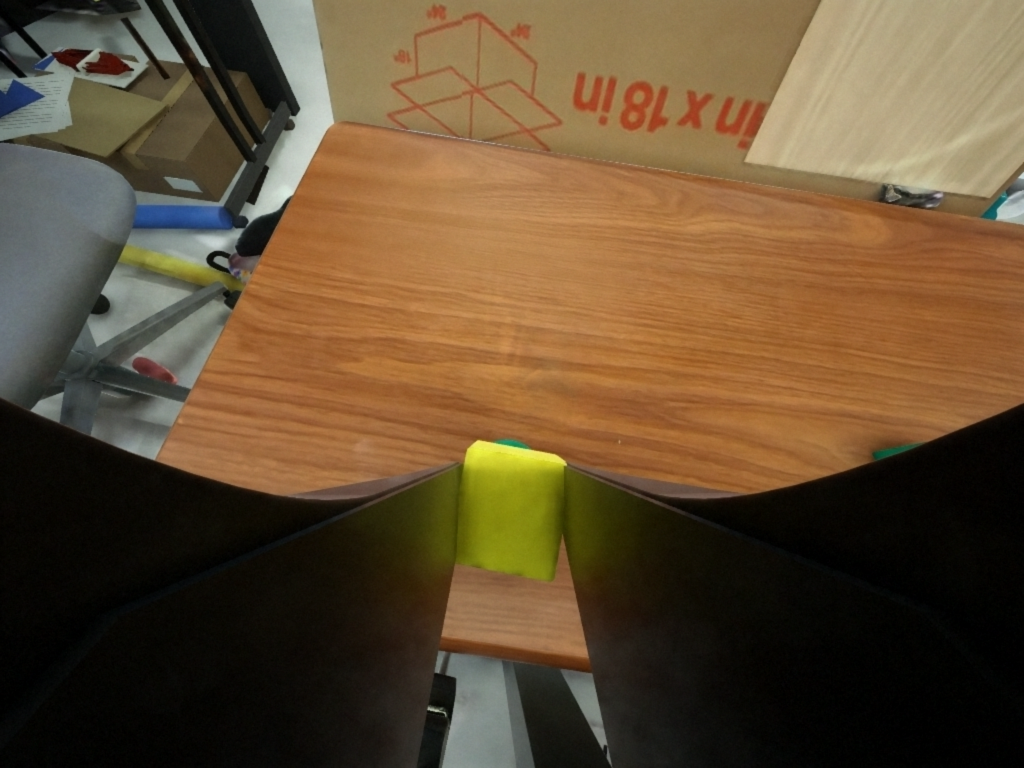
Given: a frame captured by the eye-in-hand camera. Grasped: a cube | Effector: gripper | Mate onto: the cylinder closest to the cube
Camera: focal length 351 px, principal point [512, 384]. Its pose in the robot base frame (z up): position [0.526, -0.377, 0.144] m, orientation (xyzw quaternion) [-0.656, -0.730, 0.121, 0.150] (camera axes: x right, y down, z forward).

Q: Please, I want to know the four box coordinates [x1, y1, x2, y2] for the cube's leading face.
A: [458, 438, 558, 544]

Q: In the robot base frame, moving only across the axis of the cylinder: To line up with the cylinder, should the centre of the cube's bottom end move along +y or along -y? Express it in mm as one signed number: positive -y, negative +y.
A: 1.0

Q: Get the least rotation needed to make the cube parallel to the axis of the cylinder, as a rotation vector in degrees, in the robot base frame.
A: [-1, -17, 0]

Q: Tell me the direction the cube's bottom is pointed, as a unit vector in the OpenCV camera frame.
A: [-0.01, 0.09, 1.00]

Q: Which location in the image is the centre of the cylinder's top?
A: [506, 479]

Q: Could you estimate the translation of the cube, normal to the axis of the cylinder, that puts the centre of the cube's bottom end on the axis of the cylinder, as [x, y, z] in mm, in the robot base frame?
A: [-4.5, -1.0, 0.0]

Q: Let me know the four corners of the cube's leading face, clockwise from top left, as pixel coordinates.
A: [476, 438], [558, 454], [542, 544], [458, 527]

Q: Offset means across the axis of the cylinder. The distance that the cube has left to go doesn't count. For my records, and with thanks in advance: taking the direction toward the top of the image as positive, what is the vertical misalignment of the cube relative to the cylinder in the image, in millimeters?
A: -4.6 mm

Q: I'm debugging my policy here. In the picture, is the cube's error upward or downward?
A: Downward

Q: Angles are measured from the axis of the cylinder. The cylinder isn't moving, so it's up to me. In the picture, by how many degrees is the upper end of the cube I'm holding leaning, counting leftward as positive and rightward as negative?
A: 3°

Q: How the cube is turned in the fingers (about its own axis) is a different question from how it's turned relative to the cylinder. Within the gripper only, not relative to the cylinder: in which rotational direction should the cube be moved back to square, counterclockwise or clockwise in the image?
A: Counterclockwise

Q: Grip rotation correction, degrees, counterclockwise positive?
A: +11°

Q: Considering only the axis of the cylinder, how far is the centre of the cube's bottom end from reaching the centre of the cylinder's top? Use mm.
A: Hard to tell when looking along the axis: roughly 2 to 16 mm. A look from the side would settle it.

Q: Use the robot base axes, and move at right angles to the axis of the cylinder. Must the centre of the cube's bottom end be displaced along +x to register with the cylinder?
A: No

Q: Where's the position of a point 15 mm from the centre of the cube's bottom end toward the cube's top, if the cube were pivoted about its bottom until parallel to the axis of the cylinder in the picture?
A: [511, 486]

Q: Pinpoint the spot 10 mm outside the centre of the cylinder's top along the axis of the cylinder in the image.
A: [507, 475]

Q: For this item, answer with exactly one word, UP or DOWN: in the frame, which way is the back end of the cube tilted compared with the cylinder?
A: DOWN

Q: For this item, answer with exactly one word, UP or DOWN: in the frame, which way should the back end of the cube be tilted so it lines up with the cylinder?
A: UP

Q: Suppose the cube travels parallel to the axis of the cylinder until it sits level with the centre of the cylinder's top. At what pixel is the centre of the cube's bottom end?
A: [507, 492]

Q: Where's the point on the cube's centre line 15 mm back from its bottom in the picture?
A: [508, 501]

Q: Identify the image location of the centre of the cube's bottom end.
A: [508, 490]
